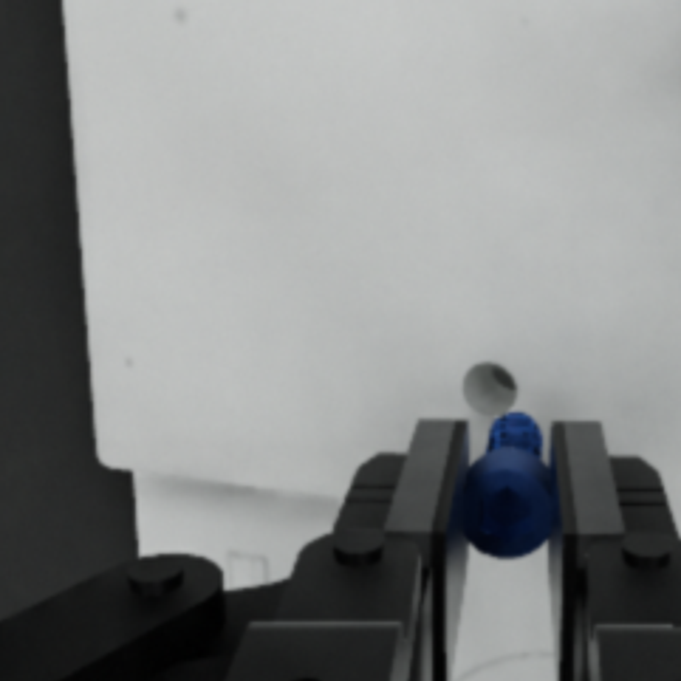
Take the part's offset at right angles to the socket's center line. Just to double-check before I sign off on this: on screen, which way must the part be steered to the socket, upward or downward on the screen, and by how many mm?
Upward, 4.0 mm
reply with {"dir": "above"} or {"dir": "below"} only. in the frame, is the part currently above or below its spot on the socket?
{"dir": "below"}
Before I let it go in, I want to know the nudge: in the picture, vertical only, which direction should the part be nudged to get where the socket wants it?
Up
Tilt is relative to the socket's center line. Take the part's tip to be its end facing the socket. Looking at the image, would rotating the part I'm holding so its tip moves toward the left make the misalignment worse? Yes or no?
Yes
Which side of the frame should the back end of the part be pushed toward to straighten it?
Left
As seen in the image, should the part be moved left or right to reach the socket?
Left
